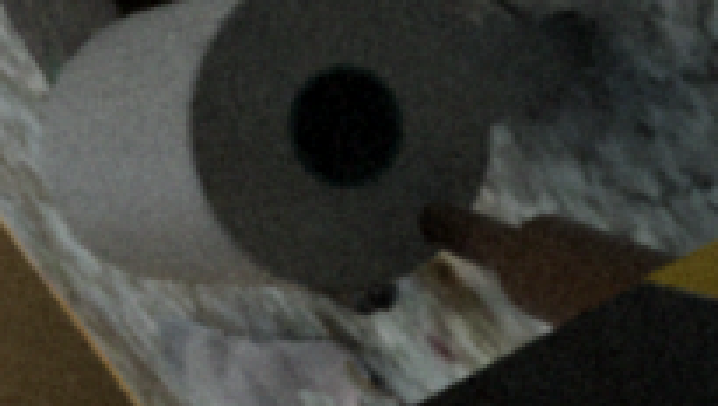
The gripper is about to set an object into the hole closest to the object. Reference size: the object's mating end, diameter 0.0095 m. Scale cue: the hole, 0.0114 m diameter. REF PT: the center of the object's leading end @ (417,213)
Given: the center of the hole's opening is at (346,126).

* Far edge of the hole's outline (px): (397,123)
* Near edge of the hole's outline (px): (294,128)
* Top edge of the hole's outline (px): (343,70)
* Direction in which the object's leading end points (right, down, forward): [-0.43, -0.07, 0.90]
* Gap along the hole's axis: 0.7 mm
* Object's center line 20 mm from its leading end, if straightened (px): (504,212)
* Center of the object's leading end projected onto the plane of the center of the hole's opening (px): (414,213)
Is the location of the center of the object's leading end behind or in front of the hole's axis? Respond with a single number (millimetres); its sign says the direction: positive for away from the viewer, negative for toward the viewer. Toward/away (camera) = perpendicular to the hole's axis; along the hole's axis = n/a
7.1
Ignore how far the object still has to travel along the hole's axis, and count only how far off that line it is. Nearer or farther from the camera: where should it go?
nearer
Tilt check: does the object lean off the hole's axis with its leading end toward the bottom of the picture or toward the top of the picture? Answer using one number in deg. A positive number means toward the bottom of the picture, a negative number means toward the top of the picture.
-9
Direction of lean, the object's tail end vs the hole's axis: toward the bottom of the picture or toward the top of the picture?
Down
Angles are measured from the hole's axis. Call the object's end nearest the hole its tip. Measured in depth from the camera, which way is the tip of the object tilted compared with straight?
Away from the camera
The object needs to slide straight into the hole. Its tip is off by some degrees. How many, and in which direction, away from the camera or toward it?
3 degrees, away from the camera.
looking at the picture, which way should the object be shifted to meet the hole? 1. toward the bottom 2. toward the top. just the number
2
